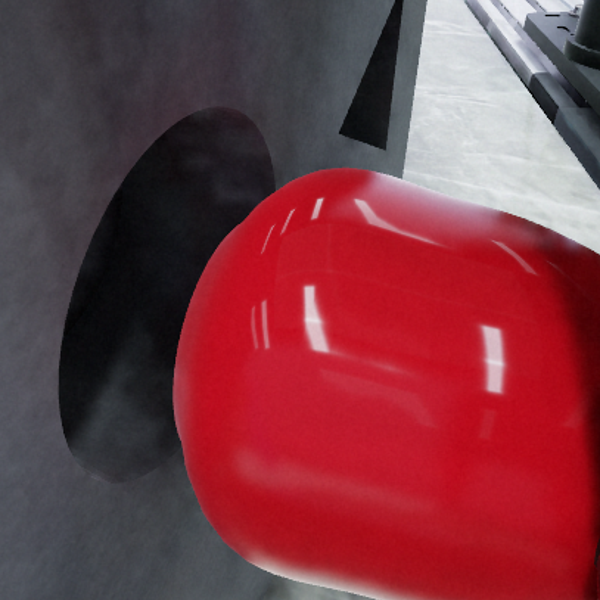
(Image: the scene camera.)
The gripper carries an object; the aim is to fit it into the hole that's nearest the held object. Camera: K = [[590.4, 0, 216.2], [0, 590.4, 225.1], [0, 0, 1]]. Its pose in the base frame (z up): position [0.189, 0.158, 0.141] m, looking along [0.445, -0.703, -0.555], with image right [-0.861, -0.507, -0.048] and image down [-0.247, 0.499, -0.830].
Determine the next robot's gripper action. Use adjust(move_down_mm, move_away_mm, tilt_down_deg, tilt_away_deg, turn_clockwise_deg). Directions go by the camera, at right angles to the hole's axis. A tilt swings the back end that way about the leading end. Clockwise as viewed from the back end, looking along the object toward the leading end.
adjust(-2.5, -1.6, 4, 3, 0)
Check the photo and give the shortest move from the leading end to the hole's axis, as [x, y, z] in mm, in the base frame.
[0.0, -0.8, 2.8]
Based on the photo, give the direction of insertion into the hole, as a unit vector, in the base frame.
[1.00, 0.00, 0.00]
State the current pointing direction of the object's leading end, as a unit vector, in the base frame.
[1.00, 0.02, -0.09]
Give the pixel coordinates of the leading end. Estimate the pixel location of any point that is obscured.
(227, 332)
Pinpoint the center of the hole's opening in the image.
(194, 295)
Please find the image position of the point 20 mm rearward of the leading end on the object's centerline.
(422, 388)
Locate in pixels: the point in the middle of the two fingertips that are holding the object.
(541, 417)
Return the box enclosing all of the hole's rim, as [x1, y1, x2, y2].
[58, 107, 276, 481]
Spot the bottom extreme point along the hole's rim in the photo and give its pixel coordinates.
(125, 482)
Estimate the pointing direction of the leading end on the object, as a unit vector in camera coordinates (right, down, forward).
[-0.87, -0.16, 0.47]
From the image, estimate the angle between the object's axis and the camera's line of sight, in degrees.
65°
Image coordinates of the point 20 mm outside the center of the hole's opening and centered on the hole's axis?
(376, 360)
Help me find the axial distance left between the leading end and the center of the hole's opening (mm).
4.5 mm
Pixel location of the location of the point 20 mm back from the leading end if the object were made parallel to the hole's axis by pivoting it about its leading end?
(419, 405)
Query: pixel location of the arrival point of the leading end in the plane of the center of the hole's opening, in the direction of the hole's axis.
(192, 319)
